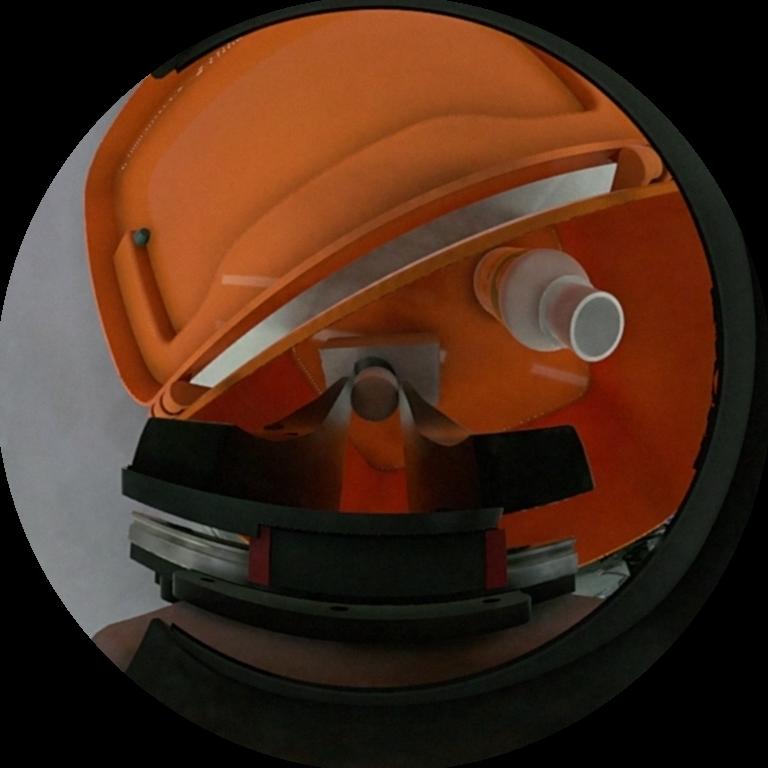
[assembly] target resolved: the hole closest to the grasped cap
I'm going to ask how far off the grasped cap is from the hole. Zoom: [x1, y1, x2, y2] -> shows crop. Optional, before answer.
[320, 320, 420, 420]
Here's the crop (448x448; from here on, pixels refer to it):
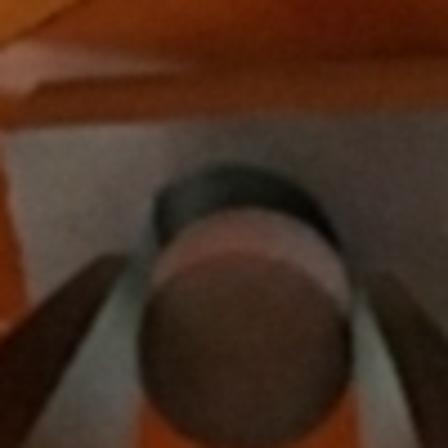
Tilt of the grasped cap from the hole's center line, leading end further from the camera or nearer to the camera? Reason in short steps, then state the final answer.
If it were straight, the grasped cap would be seen about 31° from end-on
It's seen about 18° from end-on
Its tail end leans 31 - 18 = 13° nearer to the camera, so its leading end points further from the camera
Answer: Further
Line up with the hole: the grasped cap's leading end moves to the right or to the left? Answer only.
Left
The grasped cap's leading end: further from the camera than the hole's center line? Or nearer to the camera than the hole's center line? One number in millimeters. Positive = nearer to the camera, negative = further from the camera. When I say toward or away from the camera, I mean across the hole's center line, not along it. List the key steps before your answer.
Leading end at (249, 308), hole at (236, 259)
Gap along the axis ≈ 5.1 mm
Pushed straight in, it lands at (254, 291)
Its miss has a component of 25.7 px further from the camera
Scale that way ≈ 6.22 px/mm
Offset = 25.7 / 6.22 = 4.1 mm
Answer: -4.1
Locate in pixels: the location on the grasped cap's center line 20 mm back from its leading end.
(243, 359)
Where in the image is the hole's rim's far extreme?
(211, 343)
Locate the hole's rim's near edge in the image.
(264, 167)
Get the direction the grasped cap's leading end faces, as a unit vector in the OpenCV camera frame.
[0.01, -0.29, 0.96]
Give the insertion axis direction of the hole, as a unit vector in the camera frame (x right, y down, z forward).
[0.11, -0.48, 0.87]
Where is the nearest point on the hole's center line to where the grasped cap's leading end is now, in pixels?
(231, 276)
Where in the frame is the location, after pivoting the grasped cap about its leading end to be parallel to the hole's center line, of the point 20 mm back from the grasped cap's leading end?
(226, 388)
